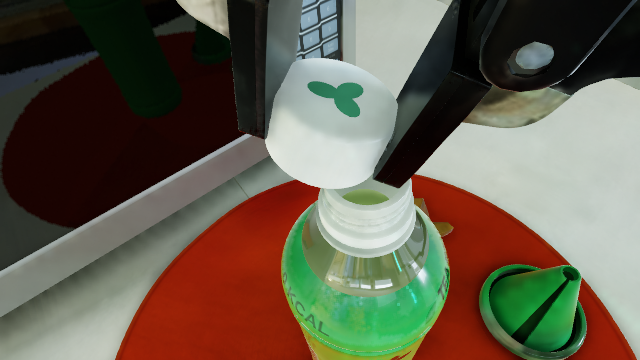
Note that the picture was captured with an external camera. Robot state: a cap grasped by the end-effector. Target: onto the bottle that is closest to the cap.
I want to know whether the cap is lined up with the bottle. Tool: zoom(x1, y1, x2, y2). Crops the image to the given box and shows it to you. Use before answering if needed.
zoom(200, 40, 480, 320)
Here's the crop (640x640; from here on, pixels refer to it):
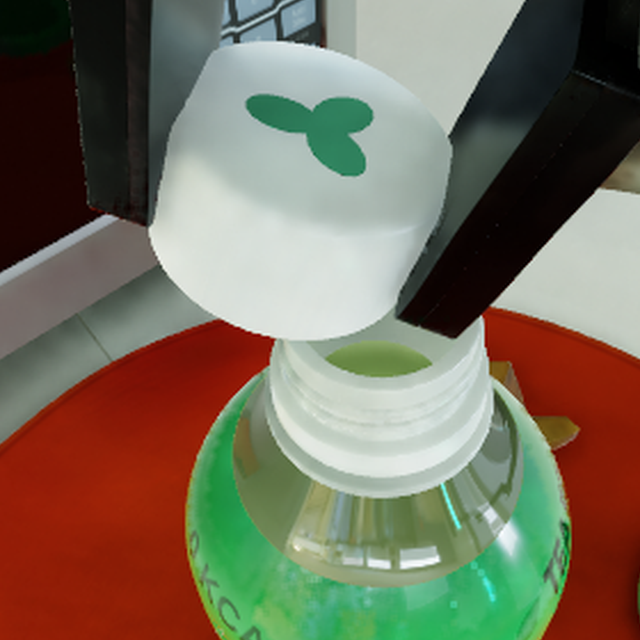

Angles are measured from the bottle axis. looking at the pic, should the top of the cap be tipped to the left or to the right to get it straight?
left

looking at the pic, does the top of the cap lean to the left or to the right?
right

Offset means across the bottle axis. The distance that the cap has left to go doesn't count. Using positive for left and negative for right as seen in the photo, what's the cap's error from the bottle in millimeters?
+11.7 mm

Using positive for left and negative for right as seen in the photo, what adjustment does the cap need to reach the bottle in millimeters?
-11.7 mm
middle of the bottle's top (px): (380, 307)
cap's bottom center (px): (280, 238)
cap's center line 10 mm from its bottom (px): (302, 172)
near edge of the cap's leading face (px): (277, 343)
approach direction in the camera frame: [0.08, 0.63, 0.77]
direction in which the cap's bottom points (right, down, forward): [-0.23, 0.61, 0.76]
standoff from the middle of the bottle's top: 13.3 mm
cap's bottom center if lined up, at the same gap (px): (382, 232)
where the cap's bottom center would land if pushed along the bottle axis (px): (287, 312)
